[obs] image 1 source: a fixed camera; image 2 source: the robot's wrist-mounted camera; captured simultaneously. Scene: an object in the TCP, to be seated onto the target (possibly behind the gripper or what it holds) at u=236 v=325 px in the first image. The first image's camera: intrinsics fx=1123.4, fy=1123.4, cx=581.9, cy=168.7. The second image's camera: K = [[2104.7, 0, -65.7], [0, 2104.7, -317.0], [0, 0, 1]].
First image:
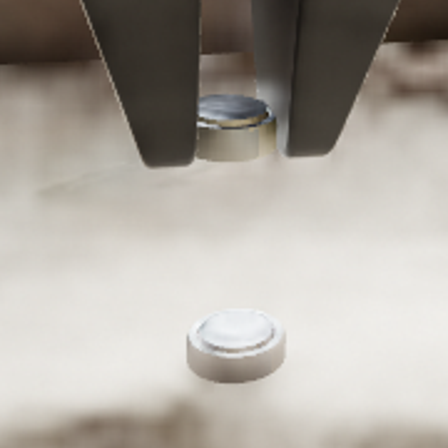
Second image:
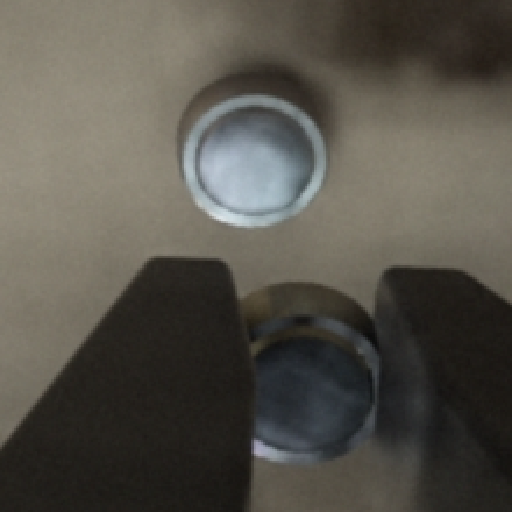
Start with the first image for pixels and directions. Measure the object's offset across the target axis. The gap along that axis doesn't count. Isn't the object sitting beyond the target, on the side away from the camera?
Yes
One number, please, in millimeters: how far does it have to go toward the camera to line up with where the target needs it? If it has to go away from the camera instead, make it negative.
+1.7 mm
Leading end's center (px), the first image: (227, 143)
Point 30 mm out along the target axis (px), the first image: (236, 8)
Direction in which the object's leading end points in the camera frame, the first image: [-0.13, 0.92, 0.38]
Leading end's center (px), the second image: (296, 356)
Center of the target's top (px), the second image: (255, 166)
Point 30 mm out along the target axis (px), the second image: (324, 474)
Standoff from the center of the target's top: 17.3 mm
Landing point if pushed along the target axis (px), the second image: (260, 195)
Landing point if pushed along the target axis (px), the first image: (228, 316)
